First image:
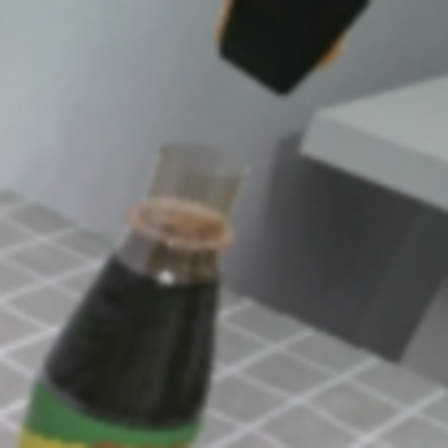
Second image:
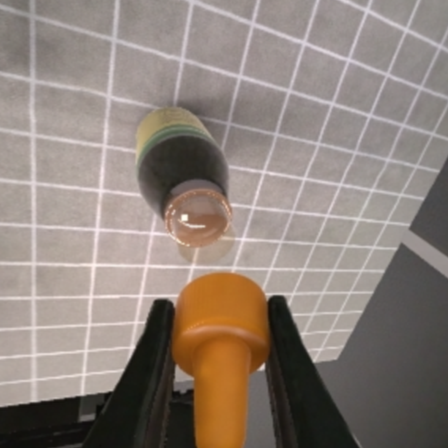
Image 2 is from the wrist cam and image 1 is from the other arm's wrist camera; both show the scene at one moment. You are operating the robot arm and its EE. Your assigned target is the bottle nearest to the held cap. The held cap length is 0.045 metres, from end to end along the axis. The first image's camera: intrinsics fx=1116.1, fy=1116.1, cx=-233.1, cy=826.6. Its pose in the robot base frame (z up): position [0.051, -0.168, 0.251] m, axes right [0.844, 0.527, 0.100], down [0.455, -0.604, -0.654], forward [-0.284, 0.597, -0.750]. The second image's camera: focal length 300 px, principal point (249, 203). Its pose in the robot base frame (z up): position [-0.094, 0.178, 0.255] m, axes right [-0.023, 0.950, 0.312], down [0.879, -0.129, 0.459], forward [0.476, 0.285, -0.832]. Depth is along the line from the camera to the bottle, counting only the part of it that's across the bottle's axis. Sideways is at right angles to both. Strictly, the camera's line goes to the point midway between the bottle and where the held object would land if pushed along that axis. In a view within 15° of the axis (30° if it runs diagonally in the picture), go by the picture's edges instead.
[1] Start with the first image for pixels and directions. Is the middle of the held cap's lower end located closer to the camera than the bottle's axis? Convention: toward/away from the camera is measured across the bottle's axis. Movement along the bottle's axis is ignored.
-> yes

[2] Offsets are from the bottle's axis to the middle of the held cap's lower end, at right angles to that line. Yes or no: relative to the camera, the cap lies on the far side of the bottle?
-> No
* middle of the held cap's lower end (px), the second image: (222, 305)

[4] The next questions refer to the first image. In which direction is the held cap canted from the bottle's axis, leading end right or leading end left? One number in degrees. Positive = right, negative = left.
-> 3

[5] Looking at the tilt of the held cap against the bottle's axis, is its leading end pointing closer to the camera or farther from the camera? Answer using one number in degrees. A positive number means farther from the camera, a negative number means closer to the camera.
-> 14

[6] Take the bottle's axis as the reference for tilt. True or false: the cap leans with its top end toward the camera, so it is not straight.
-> True
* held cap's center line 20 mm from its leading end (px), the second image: (221, 358)
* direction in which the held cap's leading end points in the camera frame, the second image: [-0.07, -0.47, 0.88]
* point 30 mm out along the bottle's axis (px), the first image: (226, 95)
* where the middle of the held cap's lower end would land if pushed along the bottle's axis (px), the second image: (200, 236)
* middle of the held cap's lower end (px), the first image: (276, 42)
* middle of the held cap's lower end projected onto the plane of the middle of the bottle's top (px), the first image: (208, 222)
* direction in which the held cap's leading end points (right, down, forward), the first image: [0.04, 0.49, 0.87]
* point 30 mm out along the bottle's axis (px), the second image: (214, 263)
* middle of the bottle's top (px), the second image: (200, 222)
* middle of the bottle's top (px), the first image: (183, 214)

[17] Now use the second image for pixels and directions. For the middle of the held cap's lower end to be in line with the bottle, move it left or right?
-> right

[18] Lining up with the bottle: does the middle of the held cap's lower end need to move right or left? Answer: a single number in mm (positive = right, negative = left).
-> 2
